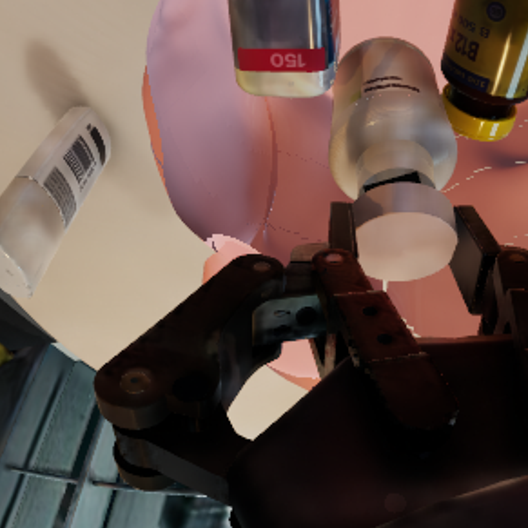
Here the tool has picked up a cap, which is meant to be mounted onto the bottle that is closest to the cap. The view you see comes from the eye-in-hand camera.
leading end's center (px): [400, 221]
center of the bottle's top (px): [397, 198]
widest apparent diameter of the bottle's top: 80 px
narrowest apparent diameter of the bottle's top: 59 px
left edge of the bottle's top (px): [357, 203]
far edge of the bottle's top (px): [400, 227]
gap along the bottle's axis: 13.9 mm
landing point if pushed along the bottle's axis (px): [397, 195]
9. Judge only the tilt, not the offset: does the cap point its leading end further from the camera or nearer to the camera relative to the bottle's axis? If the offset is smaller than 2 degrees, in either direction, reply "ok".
nearer
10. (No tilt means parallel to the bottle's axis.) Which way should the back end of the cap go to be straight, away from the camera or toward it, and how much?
Toward the camera, 4 degrees.
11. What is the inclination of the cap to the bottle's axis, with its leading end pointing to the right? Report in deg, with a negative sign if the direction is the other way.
1
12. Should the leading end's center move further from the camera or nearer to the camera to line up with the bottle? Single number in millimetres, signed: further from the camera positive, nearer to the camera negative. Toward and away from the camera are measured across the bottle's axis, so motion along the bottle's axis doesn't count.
1.9
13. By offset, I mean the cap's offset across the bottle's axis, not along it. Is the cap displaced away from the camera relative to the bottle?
No
